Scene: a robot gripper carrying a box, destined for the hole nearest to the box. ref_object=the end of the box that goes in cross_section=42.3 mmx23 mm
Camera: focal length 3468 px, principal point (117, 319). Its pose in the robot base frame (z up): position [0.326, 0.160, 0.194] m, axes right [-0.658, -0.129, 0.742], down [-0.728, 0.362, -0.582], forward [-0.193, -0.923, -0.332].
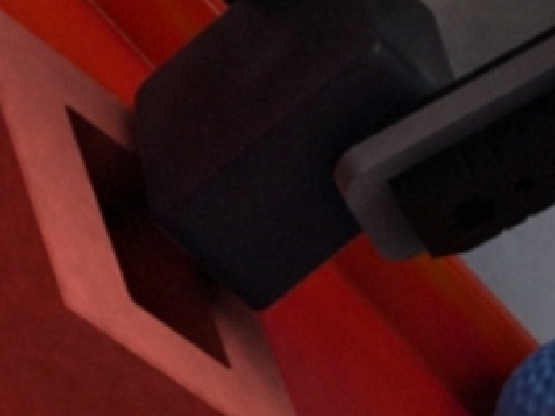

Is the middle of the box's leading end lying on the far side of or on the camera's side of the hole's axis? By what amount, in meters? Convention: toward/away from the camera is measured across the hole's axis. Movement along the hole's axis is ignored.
Far side, 0.0158 m
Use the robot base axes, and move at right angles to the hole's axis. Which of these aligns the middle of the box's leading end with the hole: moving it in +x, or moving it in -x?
+x
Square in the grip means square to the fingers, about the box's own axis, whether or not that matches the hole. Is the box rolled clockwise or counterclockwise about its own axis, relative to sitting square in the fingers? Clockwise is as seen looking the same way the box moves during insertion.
Clockwise
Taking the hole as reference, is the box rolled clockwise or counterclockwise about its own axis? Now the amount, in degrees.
Clockwise, 15.0°
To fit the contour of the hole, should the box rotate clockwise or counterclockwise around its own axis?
Counterclockwise
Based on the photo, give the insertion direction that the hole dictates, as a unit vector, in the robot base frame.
[0.00, 0.00, -1.00]
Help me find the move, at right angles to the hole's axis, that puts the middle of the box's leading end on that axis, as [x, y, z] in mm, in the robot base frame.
[3.4, 15.4, 0.0]
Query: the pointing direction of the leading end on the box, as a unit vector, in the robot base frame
[-0.03, 0.01, -1.00]
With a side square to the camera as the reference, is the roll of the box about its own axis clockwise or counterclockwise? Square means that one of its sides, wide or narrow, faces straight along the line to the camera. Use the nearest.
Counterclockwise
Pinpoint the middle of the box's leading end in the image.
(189, 204)
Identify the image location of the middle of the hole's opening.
(147, 235)
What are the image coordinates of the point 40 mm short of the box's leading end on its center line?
(390, 35)
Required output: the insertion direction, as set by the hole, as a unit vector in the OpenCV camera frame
[-0.74, 0.58, 0.33]
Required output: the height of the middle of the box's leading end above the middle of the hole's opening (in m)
0.0031 m
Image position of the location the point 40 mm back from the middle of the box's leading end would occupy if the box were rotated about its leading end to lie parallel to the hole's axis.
(395, 41)
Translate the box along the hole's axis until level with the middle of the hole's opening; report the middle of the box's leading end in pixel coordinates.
(174, 216)
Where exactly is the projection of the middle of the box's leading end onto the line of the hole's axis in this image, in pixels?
(163, 222)
